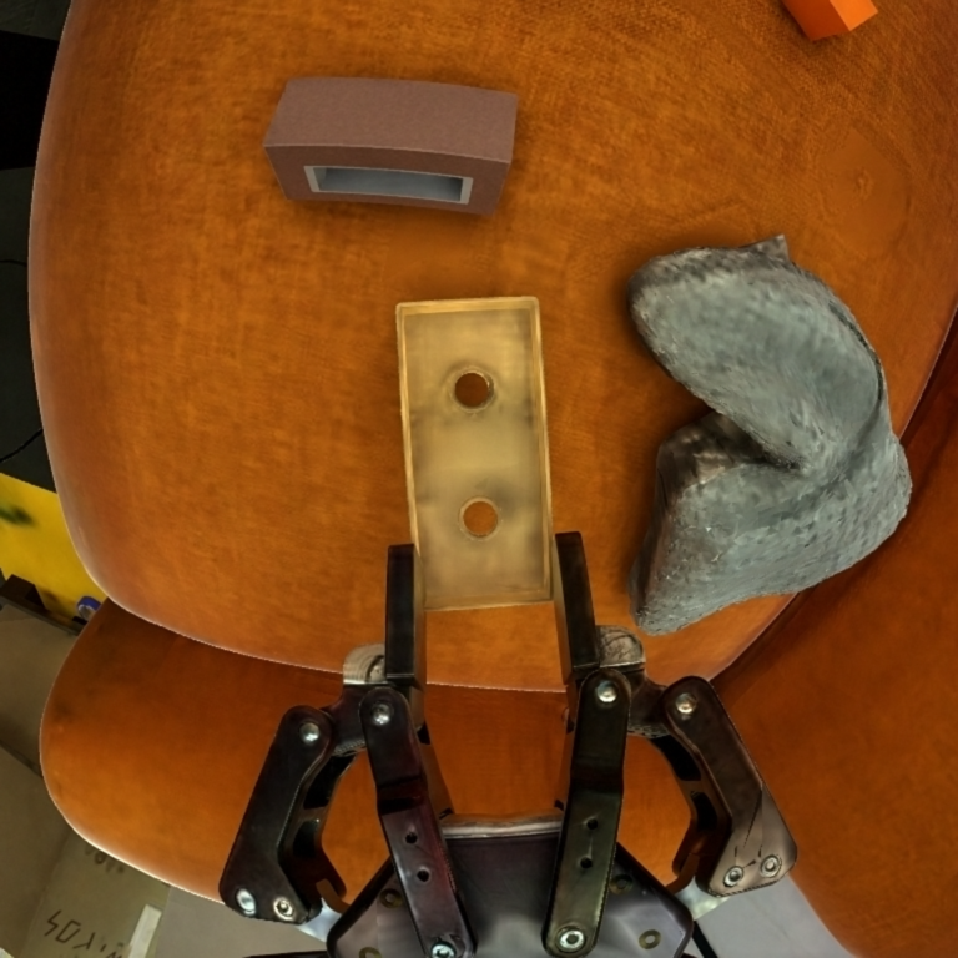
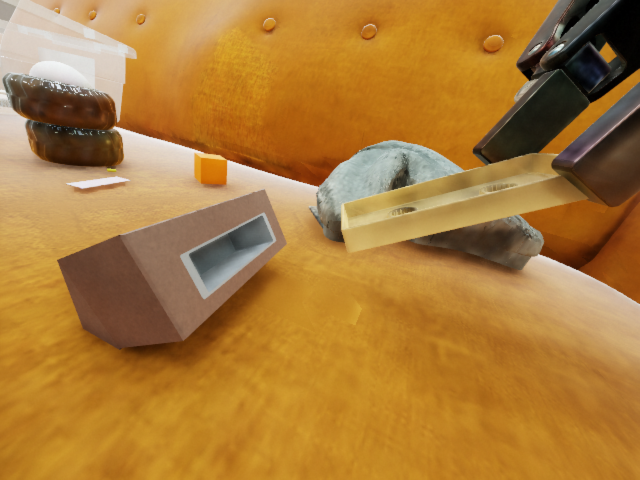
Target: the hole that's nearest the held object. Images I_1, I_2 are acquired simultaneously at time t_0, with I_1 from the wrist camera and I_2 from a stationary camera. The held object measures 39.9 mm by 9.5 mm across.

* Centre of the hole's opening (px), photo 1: (387,182)
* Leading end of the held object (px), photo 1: (466,303)
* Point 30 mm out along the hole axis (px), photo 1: (370,271)
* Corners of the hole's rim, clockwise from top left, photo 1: (312,167), (463,178), (459,201), (319,190)
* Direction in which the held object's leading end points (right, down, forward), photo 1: [-0.06, -1.00, -0.07]
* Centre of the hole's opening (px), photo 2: (241,246)
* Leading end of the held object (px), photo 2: (343,224)
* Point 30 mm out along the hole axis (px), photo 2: (313,225)
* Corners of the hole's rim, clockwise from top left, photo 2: (188,254), (262,215), (273,241), (208,292)
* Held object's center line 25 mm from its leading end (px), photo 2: (401,210)
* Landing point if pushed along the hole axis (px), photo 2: (281,241)
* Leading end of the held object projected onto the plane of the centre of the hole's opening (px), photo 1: (478,209)
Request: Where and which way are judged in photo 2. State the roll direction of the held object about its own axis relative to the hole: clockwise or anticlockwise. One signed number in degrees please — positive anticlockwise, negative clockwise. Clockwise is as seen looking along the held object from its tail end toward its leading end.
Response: 4.3
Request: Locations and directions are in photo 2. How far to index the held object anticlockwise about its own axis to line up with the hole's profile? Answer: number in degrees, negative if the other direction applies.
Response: -4.3
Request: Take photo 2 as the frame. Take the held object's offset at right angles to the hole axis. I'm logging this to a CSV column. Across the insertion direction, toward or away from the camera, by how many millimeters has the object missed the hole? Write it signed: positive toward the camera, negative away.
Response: -28.9
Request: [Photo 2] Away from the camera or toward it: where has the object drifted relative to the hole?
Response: Away from it
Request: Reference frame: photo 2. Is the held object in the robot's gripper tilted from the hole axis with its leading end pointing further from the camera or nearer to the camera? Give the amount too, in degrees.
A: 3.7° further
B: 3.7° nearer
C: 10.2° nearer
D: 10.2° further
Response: C
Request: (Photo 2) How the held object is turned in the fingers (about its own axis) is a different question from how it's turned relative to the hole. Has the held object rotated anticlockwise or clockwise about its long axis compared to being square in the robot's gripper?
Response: Clockwise
